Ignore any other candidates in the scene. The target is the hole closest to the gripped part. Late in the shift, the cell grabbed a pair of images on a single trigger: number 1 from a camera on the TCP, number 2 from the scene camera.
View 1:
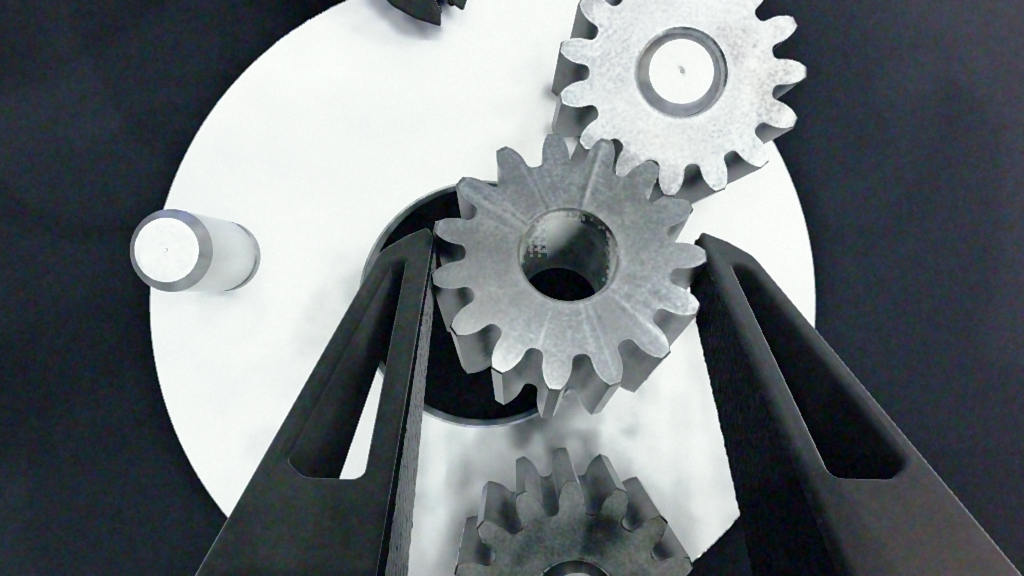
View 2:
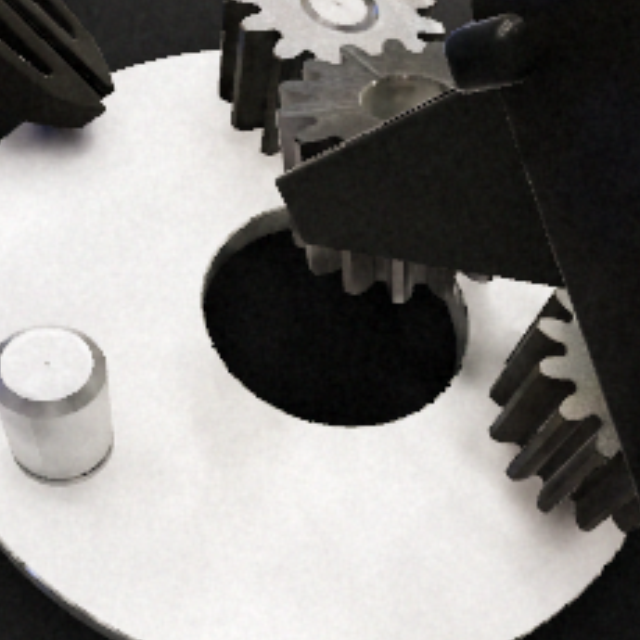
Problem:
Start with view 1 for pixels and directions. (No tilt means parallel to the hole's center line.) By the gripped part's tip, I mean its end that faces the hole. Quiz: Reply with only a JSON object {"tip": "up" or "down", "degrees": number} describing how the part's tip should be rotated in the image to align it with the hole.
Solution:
{"tip": "up", "degrees": 19}

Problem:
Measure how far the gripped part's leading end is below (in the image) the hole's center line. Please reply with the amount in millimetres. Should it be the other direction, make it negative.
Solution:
-0.1

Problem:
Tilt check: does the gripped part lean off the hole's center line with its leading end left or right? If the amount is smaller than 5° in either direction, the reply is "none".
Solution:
none

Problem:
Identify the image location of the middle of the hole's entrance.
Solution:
(481, 304)

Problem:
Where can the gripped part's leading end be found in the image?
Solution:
(558, 305)

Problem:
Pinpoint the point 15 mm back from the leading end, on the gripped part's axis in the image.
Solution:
(563, 278)

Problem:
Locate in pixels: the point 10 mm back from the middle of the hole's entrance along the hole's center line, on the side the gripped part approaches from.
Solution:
(479, 305)

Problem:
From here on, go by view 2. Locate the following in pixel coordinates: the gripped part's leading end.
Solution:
(407, 227)

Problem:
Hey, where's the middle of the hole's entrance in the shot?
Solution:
(341, 307)

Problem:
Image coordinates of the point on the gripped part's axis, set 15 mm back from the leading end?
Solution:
(407, 157)

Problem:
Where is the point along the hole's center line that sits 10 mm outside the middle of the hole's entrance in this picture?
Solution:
(351, 276)

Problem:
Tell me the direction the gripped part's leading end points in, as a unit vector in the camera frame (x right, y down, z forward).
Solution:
[-0.06, 0.67, 0.74]

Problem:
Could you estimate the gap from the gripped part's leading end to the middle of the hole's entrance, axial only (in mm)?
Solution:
12.7

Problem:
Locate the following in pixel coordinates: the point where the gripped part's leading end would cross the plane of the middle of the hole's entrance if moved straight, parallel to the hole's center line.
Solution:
(392, 267)

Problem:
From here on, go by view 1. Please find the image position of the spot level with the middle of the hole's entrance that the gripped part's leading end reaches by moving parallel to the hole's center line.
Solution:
(554, 303)
